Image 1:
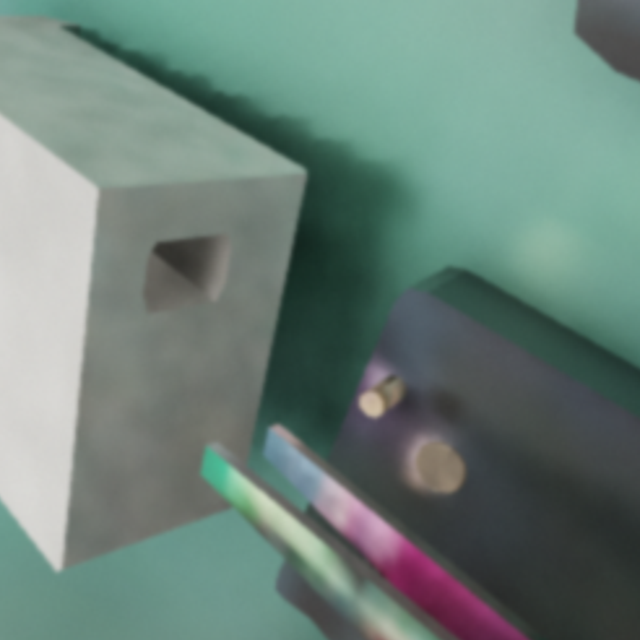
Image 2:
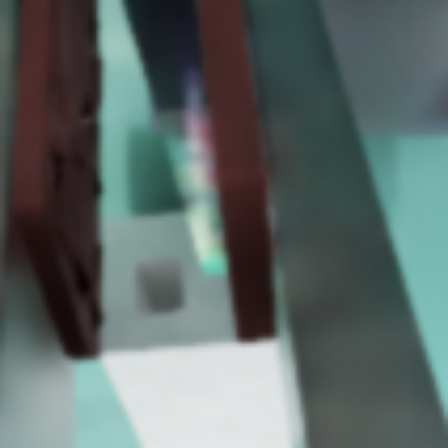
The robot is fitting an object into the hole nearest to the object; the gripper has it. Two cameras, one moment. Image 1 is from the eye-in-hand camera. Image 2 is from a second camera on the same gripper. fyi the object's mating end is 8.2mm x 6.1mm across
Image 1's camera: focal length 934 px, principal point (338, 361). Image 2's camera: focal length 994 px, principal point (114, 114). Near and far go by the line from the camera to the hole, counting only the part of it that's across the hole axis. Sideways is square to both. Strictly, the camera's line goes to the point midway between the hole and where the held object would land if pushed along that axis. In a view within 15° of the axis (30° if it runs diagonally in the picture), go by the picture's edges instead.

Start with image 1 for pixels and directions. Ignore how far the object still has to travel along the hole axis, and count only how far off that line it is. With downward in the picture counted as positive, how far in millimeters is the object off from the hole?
+9.3 mm
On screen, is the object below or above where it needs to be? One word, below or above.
below
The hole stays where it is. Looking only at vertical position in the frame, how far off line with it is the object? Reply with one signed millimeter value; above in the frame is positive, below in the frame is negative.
-9.3 mm
